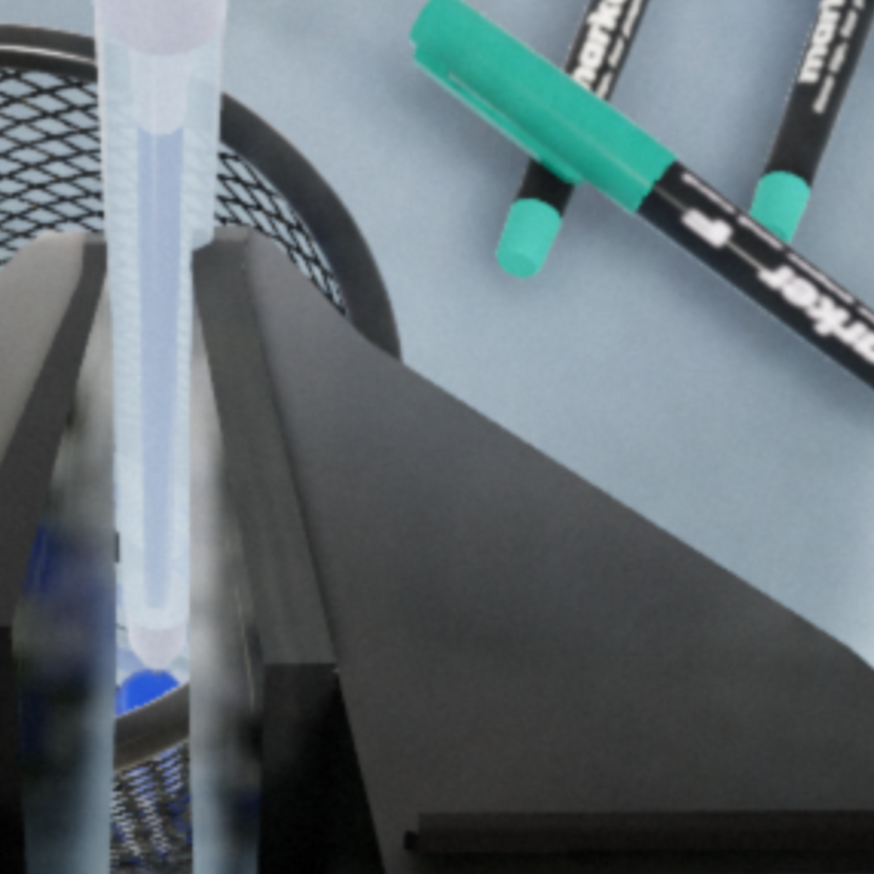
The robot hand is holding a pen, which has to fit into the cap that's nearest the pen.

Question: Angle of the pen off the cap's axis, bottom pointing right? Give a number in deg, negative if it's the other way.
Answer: 0

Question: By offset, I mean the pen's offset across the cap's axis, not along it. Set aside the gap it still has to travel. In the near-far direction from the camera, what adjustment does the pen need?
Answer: Move it farther from the camera.

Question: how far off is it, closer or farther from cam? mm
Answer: closer, 2.9 mm
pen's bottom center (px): (157, 674)
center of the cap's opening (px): (150, 702)
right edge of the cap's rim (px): (179, 701)
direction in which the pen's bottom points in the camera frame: [-0.09, 0.38, 0.92]
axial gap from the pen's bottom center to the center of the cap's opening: 19.1 mm
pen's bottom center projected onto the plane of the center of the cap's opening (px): (158, 723)
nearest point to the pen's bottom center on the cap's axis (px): (149, 651)
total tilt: 0°
